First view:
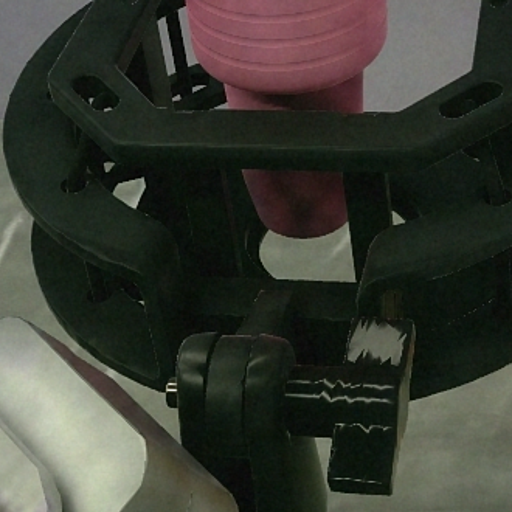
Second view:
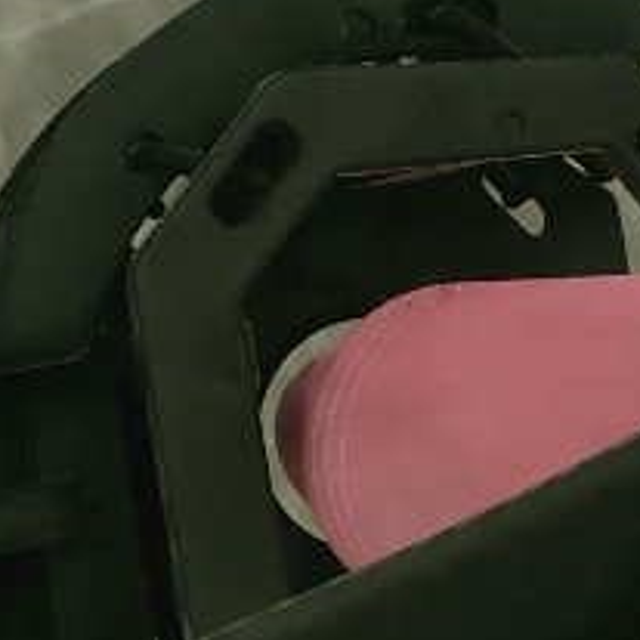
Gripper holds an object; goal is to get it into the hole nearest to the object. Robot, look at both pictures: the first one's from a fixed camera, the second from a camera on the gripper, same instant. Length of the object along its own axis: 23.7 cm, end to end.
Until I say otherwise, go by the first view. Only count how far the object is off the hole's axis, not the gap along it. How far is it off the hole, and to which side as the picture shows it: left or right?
4.0 mm to the left
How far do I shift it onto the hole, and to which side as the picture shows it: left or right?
4.0 mm to the right
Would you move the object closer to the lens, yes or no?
No
